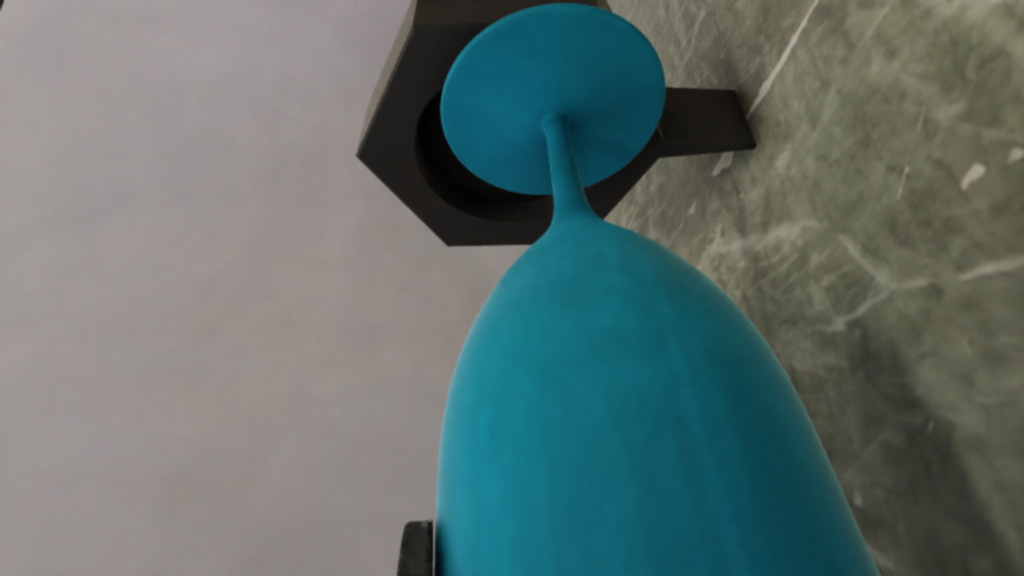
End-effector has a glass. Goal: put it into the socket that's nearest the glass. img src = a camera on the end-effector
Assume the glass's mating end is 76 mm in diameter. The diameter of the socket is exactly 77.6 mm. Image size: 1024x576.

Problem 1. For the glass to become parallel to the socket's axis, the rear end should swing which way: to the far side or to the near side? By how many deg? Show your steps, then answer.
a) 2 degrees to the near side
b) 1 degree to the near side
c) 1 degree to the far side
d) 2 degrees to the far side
If it were straight, the glass would be seen about 35° from end-on
It's seen about 37° from end-on
Its rear end leans 37 - 35 = 2° to the far side, so its leading end points to the near side
Answer: a

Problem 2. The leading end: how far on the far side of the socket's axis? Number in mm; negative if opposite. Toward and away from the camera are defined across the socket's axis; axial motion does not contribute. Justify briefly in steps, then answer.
Leading end at [552, 109], socket at [510, 153]
Gap along the axis ≈ 19.6 mm
Pushed straight in, it lands at [550, 77]
Its miss has a component of 74.0 px to the near side
Scale that way ≈ 2.21 px/mm
Offset = 74.0 / 2.21 = 33.5 mm
Answer: -33.5

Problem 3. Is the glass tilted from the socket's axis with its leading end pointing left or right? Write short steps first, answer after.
Leading end at [552, 109]
50 mm back along its center line: [573, 214]
If it were straight, that would be at [559, 211]
The difference has a component of 13.9 px right
At about 3.44 px/mm, that's 13.9 / 3.44 = 4.0 mm
Its rear end leans asin(4.0 / 50) = 5° that way, so its leading end points left
Answer: left

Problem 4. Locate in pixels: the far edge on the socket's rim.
[515, 222]

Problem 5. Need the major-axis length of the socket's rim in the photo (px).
194

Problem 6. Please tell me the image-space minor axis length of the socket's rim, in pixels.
155

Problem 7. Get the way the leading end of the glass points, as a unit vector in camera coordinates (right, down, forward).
[-0.08, -0.79, 0.61]

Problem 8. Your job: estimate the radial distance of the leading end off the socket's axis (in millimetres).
37.0

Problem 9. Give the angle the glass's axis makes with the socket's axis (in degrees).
5
